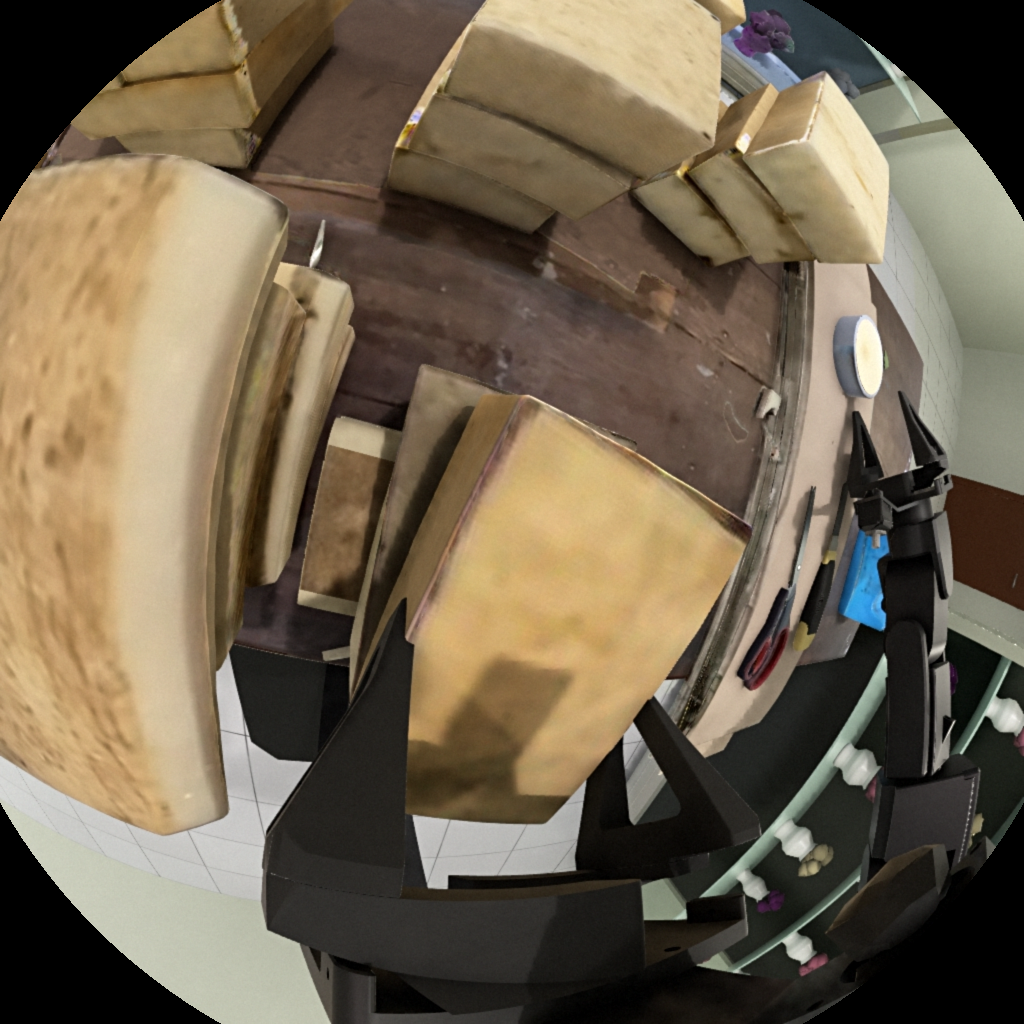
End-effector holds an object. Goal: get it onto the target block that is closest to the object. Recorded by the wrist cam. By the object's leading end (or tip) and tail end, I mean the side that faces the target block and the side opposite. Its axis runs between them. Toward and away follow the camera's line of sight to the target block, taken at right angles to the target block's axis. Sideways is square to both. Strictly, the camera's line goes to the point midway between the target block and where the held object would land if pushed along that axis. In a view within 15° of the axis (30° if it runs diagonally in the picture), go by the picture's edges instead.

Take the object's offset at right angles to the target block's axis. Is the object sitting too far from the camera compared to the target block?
Yes
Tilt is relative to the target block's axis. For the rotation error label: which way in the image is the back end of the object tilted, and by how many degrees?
Left, 4°
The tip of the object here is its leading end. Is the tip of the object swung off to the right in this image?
Yes.
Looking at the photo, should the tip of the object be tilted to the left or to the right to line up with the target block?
To the left.
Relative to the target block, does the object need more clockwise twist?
No.
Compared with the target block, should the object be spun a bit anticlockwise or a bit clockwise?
anticlockwise
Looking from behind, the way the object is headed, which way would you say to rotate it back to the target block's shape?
Counterclockwise.
